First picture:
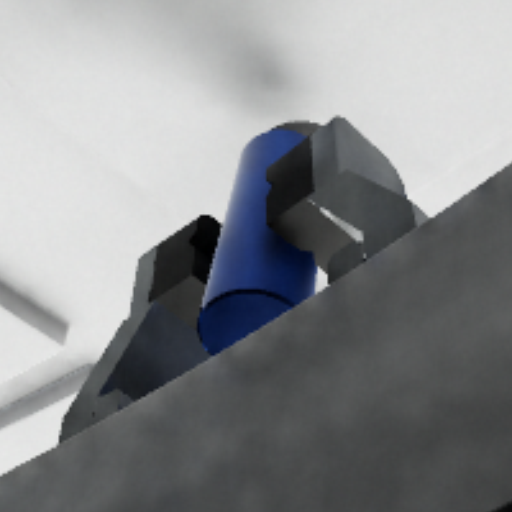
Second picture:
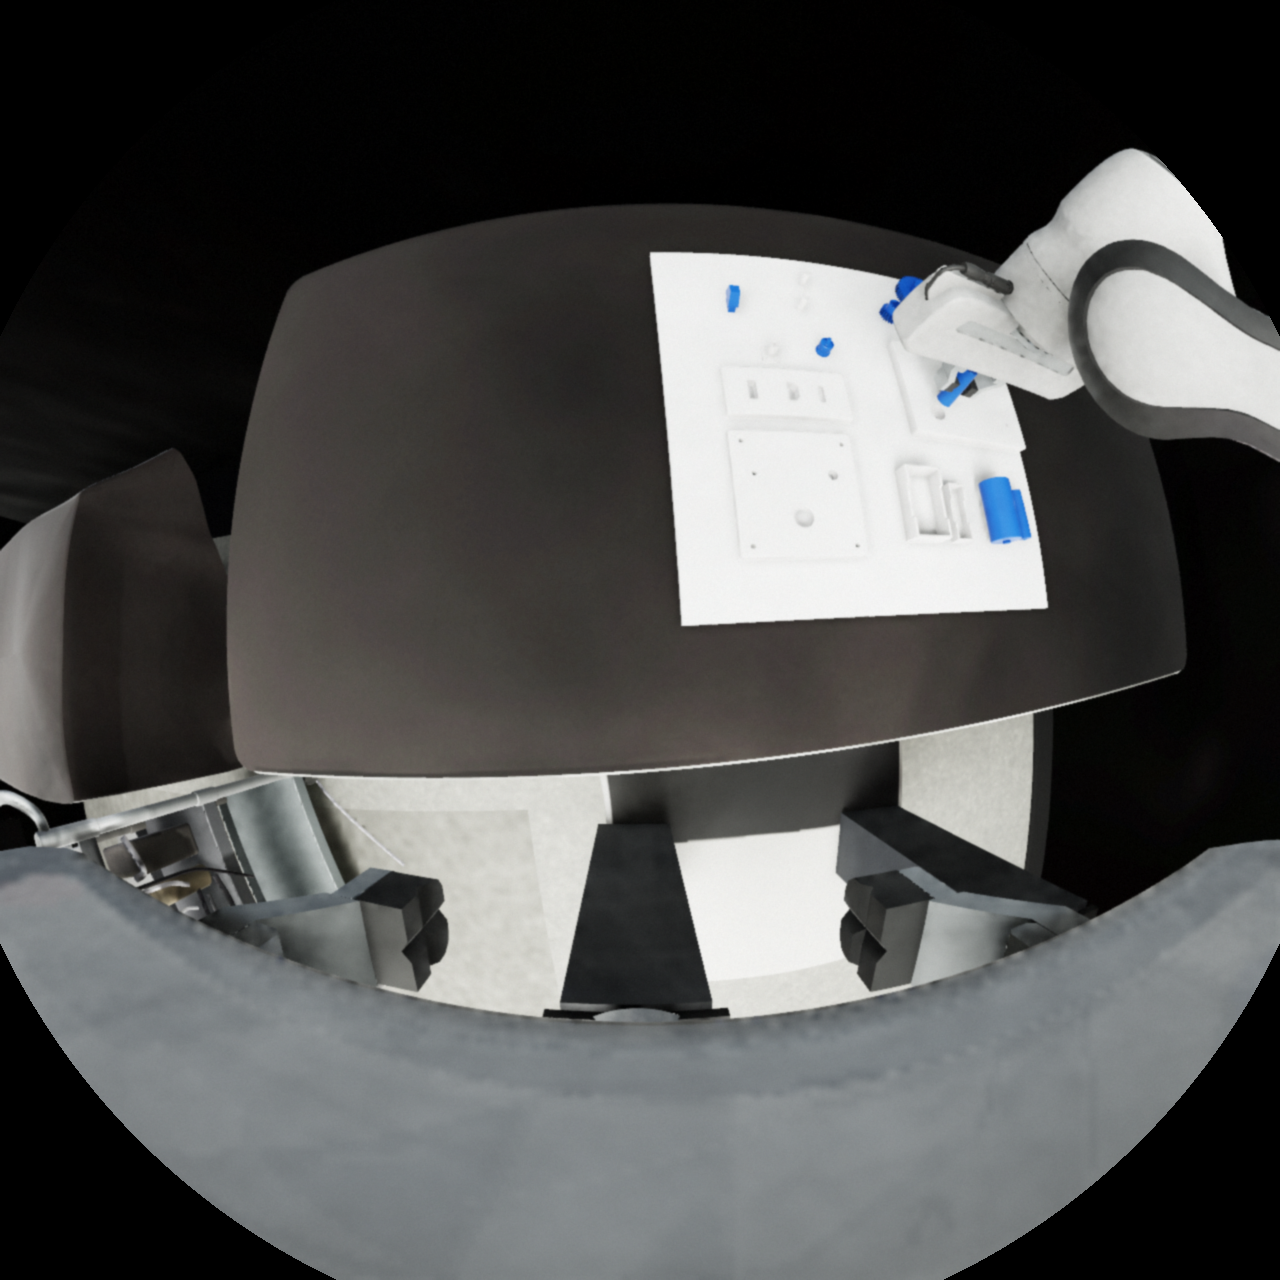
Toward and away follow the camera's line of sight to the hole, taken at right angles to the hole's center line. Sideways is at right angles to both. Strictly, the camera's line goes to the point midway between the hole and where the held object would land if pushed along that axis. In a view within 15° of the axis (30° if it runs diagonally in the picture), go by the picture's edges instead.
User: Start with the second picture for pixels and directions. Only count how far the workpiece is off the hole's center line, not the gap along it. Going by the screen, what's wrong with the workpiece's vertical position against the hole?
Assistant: It's high

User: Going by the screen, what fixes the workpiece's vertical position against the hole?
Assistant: Bring it lower

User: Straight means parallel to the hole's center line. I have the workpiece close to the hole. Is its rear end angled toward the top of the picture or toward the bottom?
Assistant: Top

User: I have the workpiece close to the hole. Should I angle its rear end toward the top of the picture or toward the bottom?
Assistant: Bottom

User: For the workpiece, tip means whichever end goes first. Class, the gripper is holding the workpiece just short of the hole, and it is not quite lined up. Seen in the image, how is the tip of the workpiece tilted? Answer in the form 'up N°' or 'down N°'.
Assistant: down 7°

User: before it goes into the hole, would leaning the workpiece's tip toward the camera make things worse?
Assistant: yes

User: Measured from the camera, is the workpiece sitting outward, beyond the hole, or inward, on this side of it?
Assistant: Outward
